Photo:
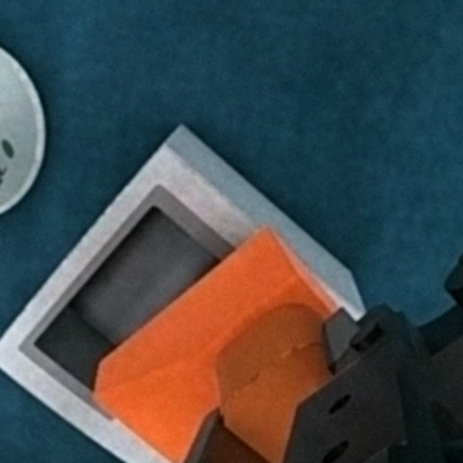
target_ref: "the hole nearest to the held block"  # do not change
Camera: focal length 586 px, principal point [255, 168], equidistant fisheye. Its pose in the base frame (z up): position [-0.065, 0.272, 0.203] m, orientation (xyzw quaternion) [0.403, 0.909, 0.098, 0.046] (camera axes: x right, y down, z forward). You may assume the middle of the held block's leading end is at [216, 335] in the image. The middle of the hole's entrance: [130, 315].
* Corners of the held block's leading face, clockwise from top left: [97, 363], [267, 223], [336, 302], [173, 430]
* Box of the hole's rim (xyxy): [32, 203, 243, 407]
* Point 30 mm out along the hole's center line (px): [109, 364]
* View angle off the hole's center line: 30°
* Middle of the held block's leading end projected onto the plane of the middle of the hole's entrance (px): [219, 312]
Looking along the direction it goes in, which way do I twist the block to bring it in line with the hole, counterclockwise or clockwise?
Twist it 8° counterclockwise.
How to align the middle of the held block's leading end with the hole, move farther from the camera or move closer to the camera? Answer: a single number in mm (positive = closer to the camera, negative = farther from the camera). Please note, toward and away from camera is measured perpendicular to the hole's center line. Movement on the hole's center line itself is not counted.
-10.0
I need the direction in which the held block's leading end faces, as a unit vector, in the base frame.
[0.12, -0.09, -0.99]
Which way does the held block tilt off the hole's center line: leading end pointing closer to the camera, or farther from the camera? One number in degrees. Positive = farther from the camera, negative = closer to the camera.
4
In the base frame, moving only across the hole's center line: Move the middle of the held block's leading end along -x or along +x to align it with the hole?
+x
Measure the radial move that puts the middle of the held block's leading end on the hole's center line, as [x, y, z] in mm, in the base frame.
[20.1, -19.7, 0.0]
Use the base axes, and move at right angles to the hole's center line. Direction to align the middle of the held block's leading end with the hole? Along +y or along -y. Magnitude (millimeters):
19.7 mm -y
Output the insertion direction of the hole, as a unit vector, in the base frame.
[0.00, 0.00, -1.00]
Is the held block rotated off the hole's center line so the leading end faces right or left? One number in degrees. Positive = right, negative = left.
-8
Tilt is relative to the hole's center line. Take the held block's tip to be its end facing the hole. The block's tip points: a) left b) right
a
